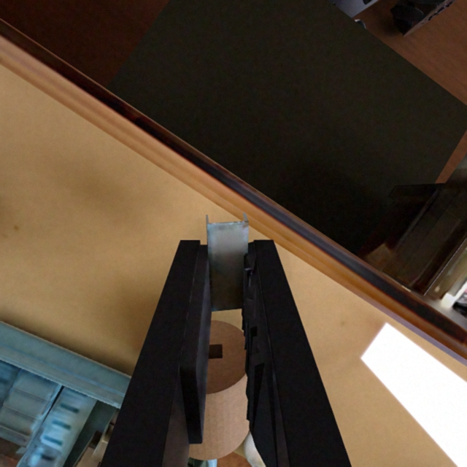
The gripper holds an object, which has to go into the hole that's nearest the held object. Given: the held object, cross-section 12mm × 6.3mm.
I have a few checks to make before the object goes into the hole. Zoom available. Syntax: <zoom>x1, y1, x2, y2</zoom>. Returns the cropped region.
<zoom>130, 140, 390, 400</zoom>
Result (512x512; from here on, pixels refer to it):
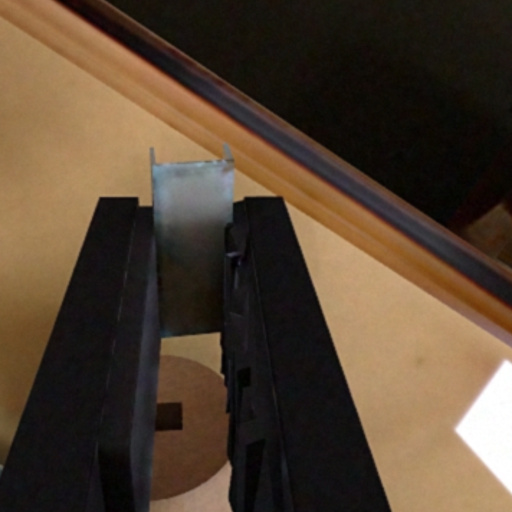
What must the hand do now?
Tilt the object's rear end 4.2° to the far side, pivoting on its leading end. Twist it 4.1° clockwise, as seen from its rear end. Move the object 9 mm left and 3 mm to the far side. Then slide it straight in.
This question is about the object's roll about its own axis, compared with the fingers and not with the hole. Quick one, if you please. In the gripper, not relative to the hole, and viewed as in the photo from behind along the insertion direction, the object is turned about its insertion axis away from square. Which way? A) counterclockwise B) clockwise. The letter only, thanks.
A
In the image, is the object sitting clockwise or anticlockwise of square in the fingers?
anticlockwise
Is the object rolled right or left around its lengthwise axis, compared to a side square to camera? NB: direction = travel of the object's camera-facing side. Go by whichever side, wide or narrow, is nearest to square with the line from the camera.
right
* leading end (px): [192, 322]
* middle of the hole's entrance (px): [150, 417]
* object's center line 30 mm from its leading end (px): [191, 171]
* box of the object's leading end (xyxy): [157, 307, 229, 338]
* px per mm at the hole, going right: 5.1
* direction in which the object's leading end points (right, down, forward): [0.00, 0.88, 0.48]
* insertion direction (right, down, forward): [0.01, 0.91, 0.41]
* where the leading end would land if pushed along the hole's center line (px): [194, 424]
